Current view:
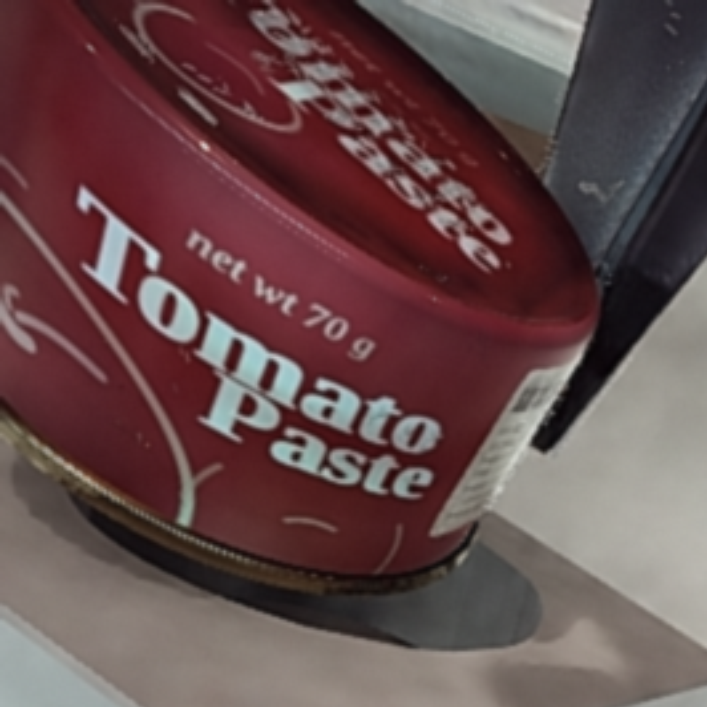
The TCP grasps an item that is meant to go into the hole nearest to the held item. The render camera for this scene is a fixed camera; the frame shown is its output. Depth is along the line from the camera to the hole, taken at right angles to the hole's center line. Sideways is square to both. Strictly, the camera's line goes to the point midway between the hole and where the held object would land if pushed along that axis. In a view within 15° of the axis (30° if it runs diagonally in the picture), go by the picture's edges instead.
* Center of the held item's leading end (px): [249, 417]
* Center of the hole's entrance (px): [335, 543]
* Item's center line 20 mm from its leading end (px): [304, 277]
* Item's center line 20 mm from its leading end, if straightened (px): [272, 236]
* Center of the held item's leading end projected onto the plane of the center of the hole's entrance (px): [236, 525]
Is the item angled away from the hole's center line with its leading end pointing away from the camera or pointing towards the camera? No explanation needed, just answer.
Away
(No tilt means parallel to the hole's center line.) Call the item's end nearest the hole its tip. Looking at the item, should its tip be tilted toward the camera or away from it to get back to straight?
toward
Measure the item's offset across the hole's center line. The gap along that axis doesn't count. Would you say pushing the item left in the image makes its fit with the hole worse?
Yes
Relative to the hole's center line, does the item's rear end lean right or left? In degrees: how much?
10 deg right
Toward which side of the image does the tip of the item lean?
Left
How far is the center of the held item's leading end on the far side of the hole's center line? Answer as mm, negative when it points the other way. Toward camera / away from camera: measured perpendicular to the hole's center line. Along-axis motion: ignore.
-3.5
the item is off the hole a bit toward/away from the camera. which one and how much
toward, 3.5 mm
